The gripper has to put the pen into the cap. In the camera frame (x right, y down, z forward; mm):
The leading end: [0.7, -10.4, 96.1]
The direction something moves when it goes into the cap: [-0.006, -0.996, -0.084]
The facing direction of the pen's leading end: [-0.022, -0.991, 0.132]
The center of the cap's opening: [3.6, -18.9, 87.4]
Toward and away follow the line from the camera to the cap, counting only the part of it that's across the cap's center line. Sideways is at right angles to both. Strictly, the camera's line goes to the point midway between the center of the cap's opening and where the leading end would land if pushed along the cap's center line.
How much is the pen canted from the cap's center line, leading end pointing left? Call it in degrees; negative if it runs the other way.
+1.2
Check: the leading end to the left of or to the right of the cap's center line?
Left
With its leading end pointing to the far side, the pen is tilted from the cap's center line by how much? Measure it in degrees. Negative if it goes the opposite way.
+12.4
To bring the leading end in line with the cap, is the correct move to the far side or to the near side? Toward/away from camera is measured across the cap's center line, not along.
Near side
